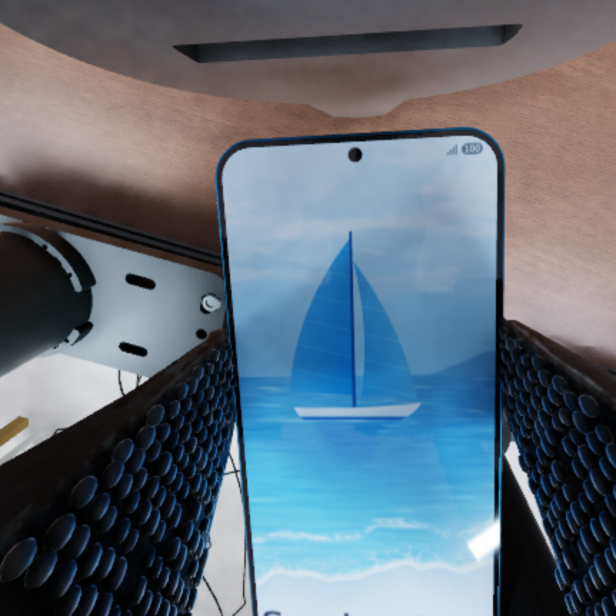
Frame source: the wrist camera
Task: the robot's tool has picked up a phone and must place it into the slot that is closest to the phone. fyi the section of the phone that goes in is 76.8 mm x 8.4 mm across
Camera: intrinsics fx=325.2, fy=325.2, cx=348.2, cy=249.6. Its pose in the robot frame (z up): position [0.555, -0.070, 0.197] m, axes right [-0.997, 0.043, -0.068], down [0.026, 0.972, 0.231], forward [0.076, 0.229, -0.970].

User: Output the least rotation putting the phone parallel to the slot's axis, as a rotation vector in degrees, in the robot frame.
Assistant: [-7, 0, 0]

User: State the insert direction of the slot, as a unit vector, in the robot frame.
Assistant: [-0.01, -1.00, 0.00]

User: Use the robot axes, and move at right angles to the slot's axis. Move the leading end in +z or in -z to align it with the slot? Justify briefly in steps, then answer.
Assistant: Move right ≈ -3.2 mm, along [-1.00, 0.01, -0.05]
Move away from the camera ≈ -2.5 mm, along [0.05, 0.00, -1.00]
z: -3.2 × -0.05 + -2.5 × -1.0 = 2.7 mm
Answer: +z

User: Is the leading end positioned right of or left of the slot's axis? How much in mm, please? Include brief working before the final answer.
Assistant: Leading end at (358, 134), slot at (344, 45)
Gap along the axis ≈ 20.4 mm
Pushed straight in, it lands at (357, 48)
Its miss has a component of 12.9 px right
Scale that way ≈ 4.02 px/mm
Offset = 12.9 / 4.02 = 3.2 mm
Answer: 3.2 mm right

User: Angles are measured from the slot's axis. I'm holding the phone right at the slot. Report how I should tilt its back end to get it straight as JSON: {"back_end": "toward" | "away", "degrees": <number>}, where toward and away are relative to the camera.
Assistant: {"back_end": "away", "degrees": 7}

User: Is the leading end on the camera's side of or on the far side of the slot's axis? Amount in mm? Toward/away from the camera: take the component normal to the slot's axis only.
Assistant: 2.5 mm to the far side

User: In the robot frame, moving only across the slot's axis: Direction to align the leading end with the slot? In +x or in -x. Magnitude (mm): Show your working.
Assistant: Move right ≈ -3.2 mm, along [-1.00, 0.01, -0.05]
Move away from the camera ≈ -2.5 mm, along [0.05, 0.00, -1.00]
x: -3.2 × -1.0 + -2.5 × 0.05 = 3.1 mm
Answer: 3.1 mm +x

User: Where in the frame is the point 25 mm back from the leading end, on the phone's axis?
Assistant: (360, 227)

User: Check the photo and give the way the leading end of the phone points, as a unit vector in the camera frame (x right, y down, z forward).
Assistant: [-0.03, -0.99, -0.11]

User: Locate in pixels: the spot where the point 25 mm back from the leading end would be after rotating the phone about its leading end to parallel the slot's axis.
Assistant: (360, 226)

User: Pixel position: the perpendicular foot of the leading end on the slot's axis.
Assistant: (346, 133)

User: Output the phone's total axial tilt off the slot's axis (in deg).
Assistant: 7
